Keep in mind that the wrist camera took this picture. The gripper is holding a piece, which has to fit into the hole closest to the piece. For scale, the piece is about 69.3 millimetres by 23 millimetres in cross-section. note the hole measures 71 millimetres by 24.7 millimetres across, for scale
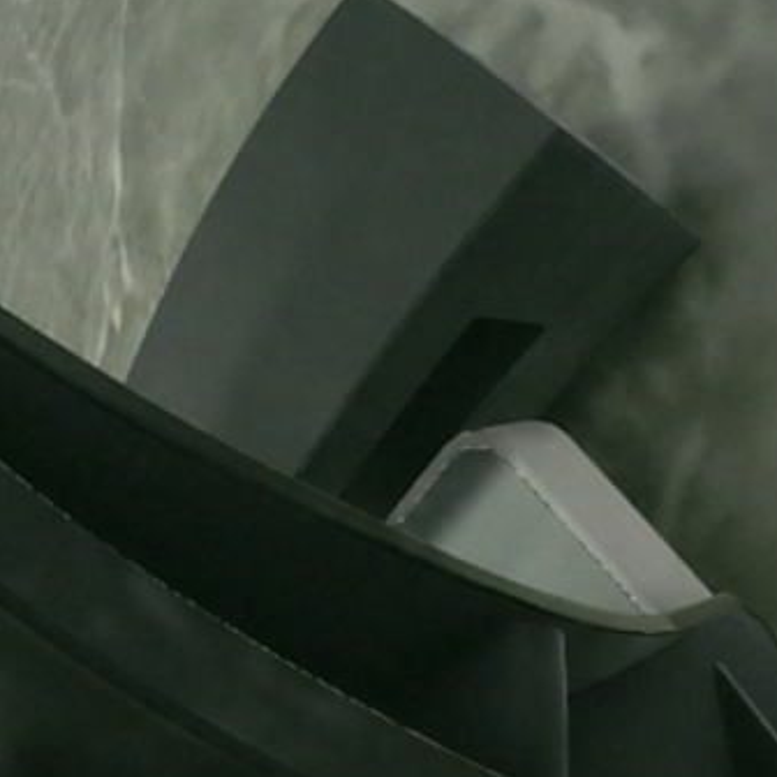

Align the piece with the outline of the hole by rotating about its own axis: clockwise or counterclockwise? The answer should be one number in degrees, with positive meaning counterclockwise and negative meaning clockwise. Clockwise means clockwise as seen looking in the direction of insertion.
-0.4

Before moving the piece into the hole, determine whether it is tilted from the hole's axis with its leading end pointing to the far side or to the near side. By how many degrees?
Far side, 0.8°

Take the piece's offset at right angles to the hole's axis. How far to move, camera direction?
20.0 mm toward the camera.

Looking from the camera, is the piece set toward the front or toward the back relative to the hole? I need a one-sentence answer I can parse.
It is set toward the back.

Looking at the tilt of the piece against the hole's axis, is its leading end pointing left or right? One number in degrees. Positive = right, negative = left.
0.2
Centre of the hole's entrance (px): [385, 481]
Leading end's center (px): [402, 529]
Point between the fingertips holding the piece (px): [560, 703]
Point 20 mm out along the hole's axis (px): [462, 571]
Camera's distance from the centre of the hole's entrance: 11.6 cm
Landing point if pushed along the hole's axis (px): [392, 517]
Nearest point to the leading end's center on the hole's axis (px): [397, 495]
